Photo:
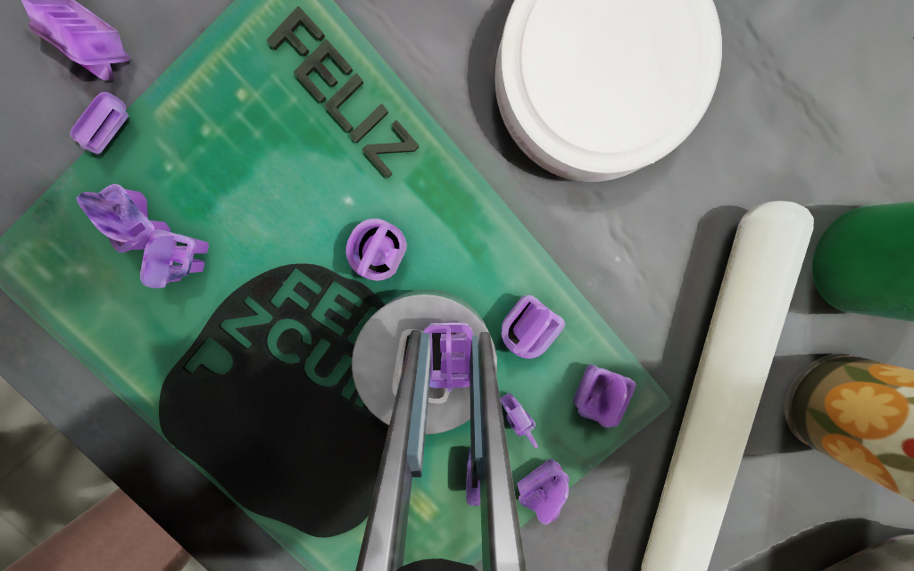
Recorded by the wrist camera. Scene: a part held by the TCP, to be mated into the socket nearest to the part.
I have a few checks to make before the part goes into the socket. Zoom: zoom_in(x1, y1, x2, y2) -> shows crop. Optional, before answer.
zoom_in(310, 250, 510, 450)
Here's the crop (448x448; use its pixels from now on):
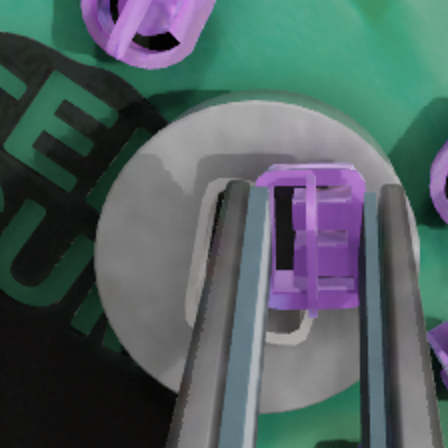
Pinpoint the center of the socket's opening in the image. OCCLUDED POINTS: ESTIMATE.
[257, 262]
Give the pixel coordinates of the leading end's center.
[313, 220]
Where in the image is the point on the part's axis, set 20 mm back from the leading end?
[312, 257]
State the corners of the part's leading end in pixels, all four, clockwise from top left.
[267, 164], [357, 162], [359, 275], [270, 276]
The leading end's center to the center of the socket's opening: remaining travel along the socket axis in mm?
4 mm
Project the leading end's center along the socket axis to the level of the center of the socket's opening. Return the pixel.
[313, 214]
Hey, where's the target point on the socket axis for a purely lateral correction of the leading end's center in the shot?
[256, 269]
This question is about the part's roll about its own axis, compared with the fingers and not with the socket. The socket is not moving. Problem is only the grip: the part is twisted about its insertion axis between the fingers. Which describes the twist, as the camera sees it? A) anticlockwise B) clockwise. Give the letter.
A
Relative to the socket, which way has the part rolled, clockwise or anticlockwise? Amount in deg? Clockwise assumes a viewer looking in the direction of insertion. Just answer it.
anticlockwise, 11.4°
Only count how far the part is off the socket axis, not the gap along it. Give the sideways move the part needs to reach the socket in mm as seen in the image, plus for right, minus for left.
-10 mm
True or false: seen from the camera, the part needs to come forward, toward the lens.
False
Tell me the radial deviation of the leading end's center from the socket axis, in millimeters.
16 mm
